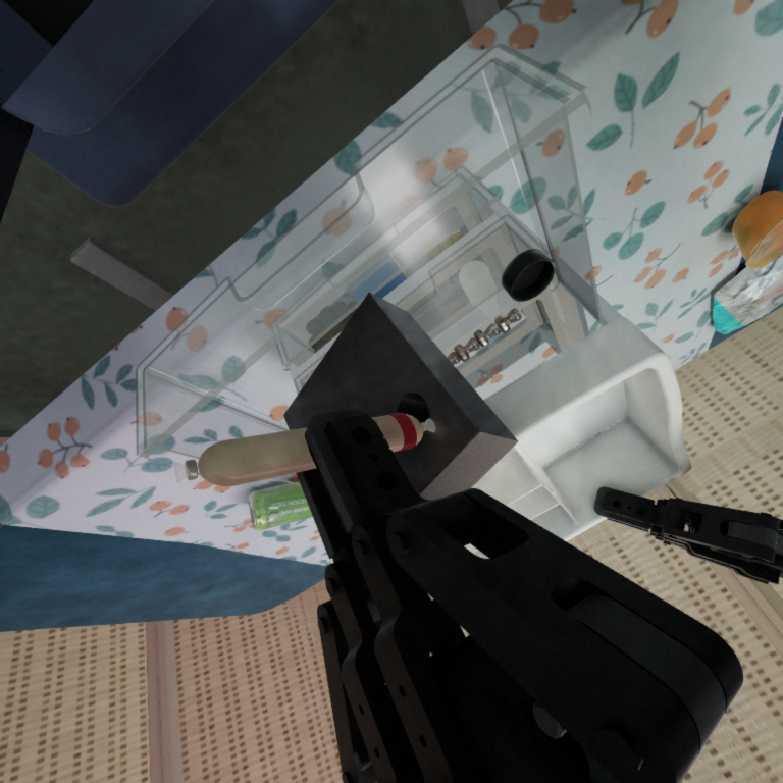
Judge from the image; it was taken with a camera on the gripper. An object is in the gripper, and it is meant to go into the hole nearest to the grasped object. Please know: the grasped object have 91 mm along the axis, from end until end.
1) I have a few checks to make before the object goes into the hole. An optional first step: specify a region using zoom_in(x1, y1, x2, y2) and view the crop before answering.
zoom_in(350, 360, 520, 530)
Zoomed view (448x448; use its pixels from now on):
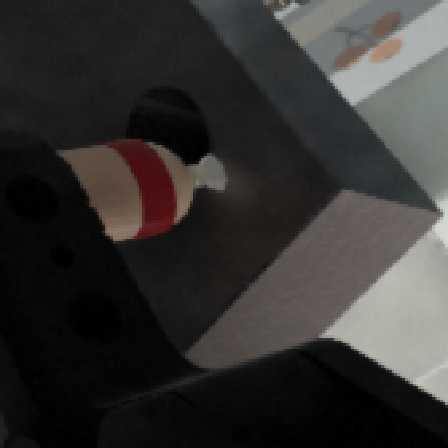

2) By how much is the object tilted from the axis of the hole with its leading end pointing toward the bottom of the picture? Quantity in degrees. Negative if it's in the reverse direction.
-18

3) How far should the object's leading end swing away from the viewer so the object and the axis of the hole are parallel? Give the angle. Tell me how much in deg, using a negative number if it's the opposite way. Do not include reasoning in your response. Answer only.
9

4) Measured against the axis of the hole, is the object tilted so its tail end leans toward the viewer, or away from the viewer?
Away

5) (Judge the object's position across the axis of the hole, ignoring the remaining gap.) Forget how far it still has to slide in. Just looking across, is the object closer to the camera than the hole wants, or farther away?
closer

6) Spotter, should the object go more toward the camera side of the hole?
No

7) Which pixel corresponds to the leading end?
x=214, y=172

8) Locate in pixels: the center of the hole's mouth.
x=166, y=141

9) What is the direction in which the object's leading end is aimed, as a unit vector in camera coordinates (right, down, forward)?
[0.82, -0.09, 0.56]

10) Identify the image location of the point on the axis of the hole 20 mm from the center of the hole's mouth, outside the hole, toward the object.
x=78, y=118

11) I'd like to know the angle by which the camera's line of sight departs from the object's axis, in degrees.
51°

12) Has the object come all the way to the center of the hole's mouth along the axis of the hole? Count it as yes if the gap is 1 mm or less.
Yes

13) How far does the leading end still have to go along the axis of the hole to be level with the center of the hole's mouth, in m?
0.0010 m

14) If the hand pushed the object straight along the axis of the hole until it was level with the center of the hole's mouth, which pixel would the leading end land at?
x=218, y=173

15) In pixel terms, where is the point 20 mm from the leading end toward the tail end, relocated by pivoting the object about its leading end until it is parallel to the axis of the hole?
x=125, y=151
